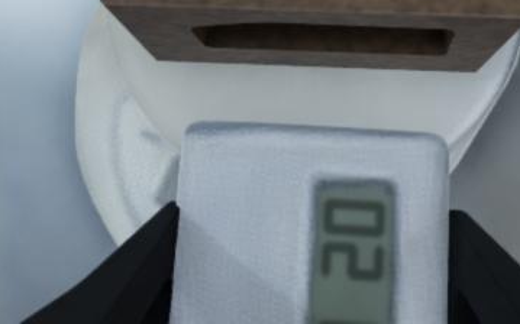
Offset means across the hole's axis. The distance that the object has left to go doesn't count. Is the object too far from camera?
Yes
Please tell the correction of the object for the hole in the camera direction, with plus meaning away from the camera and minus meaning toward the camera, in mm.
-2 mm
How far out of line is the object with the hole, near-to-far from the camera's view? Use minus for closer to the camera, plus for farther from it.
+2 mm
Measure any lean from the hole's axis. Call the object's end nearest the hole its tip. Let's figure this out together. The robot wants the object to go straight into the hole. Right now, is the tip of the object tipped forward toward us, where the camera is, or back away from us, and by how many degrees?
Forward toward us, 3 degrees.
